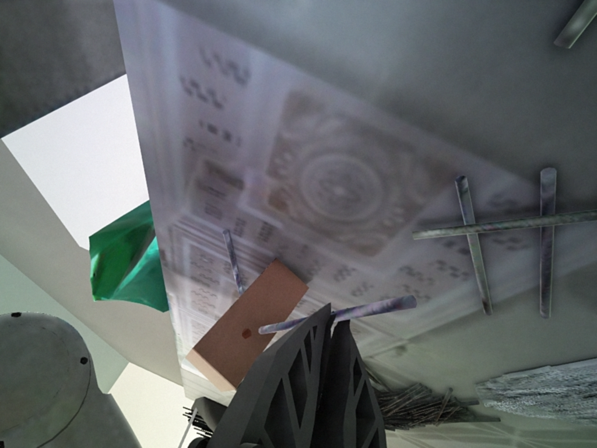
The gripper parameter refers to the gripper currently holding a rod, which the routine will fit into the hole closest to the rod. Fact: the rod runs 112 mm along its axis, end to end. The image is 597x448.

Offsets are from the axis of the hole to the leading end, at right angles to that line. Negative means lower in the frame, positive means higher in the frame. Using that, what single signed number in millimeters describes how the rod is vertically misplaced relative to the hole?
-1.7 mm

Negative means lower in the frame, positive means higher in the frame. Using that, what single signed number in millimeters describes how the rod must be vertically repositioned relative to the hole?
+1.7 mm

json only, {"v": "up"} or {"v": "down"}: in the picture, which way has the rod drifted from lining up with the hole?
{"v": "down"}

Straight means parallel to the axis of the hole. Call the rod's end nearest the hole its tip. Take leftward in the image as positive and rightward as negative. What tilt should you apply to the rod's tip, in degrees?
-11°

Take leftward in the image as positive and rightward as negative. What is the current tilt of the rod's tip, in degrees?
11°

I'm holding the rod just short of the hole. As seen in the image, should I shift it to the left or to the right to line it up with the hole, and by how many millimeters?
To the left, 4.1 mm

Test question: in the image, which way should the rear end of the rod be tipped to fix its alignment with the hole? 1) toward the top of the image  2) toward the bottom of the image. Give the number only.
1

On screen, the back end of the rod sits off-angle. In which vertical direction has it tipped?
Down
